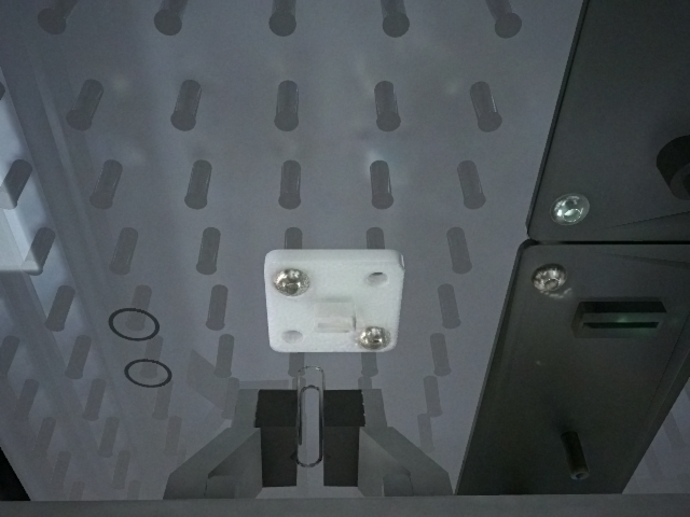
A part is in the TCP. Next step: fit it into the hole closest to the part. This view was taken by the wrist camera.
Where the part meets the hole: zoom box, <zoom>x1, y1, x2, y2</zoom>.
<zoom>220, 270, 430, 480</zoom>
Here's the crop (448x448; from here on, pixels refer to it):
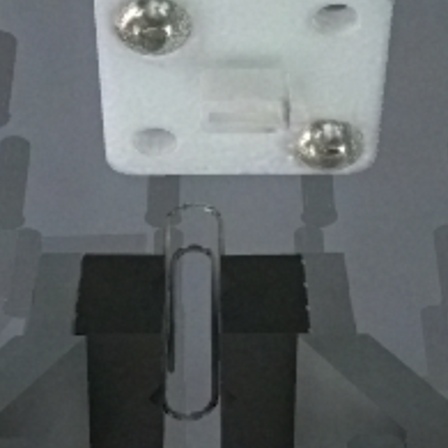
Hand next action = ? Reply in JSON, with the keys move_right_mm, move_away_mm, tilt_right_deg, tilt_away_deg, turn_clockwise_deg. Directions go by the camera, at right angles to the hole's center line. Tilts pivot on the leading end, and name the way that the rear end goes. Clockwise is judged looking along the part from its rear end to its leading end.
{"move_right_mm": 6.9, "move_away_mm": 2.2, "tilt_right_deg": 0, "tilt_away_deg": 9, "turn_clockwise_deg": 0}
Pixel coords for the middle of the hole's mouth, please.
x=245, y=118
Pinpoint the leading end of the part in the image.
x=194, y=203
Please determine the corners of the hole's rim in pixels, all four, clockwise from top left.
x=209, y=112, x=280, y=112, x=280, y=123, x=209, y=123
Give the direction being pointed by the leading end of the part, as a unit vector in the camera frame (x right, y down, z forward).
[-0.04, -0.56, 0.82]
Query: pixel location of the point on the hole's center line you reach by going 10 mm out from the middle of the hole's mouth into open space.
x=246, y=175
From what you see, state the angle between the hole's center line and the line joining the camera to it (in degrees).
49
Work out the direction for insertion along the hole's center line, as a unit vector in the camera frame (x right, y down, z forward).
[-0.03, -0.69, 0.72]
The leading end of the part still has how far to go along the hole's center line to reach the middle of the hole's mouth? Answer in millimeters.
16.3 mm
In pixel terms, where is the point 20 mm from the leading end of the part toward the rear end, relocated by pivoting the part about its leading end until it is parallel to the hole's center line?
x=192, y=337
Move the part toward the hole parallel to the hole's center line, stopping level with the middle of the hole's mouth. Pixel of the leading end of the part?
x=195, y=107
